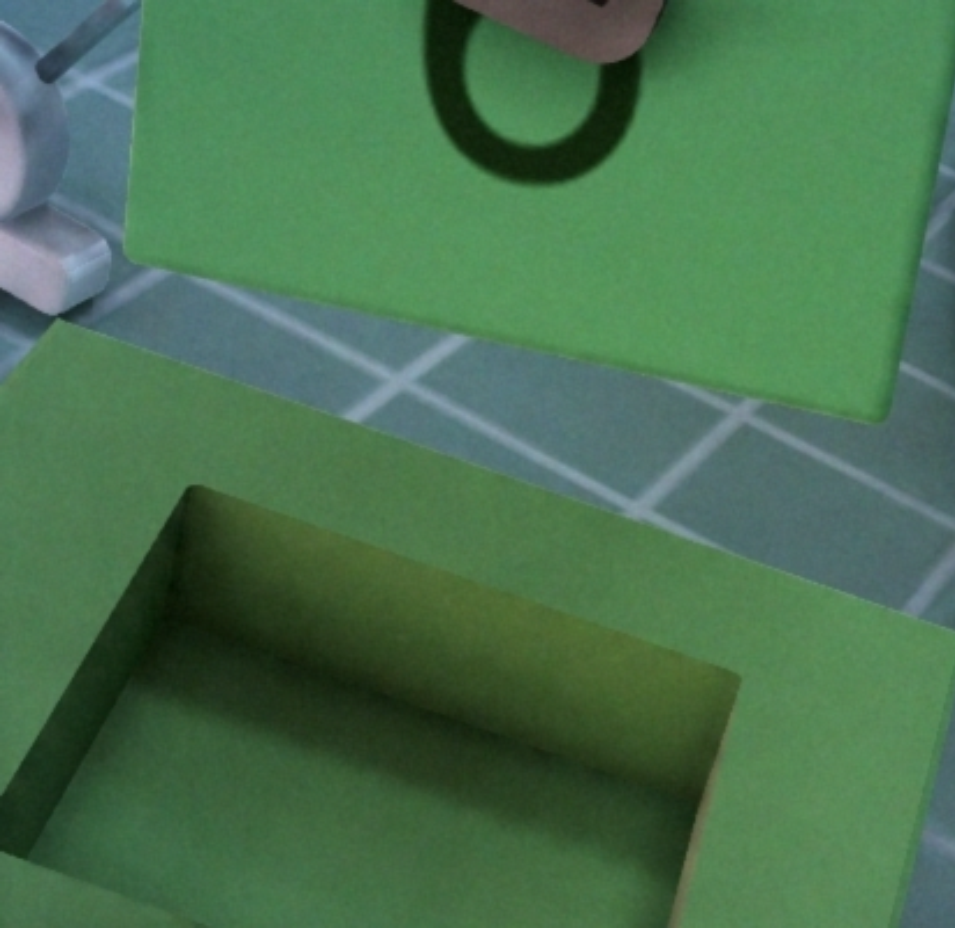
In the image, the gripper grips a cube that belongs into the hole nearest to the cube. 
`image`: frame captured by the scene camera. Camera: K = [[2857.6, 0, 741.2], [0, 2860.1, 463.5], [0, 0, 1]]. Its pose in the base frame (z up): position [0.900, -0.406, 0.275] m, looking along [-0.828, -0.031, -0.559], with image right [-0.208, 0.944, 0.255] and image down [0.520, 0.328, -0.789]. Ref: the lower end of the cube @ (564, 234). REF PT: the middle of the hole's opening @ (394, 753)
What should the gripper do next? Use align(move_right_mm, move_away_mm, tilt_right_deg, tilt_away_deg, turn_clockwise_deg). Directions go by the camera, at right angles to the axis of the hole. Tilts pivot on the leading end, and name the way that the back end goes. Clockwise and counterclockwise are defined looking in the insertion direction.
align(-3.7, 8.9, 6, -11, 0)
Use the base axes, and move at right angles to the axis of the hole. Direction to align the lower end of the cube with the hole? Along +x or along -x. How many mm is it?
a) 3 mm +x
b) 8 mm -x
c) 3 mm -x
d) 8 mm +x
b
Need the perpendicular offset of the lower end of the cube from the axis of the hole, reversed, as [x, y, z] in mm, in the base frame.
[-8.3, -4.9, 0.0]
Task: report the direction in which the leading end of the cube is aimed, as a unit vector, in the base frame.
[0.18, 0.13, -0.98]
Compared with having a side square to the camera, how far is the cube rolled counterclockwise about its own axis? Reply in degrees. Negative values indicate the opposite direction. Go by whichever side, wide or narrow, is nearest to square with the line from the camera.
-10
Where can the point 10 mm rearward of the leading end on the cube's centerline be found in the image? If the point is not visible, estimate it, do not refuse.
(578, 140)
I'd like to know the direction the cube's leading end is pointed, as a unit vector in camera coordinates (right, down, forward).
[-0.16, 0.90, 0.39]
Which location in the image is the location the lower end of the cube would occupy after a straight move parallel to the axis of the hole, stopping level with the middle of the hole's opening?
(412, 810)
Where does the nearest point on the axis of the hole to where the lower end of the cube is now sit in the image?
(540, 182)
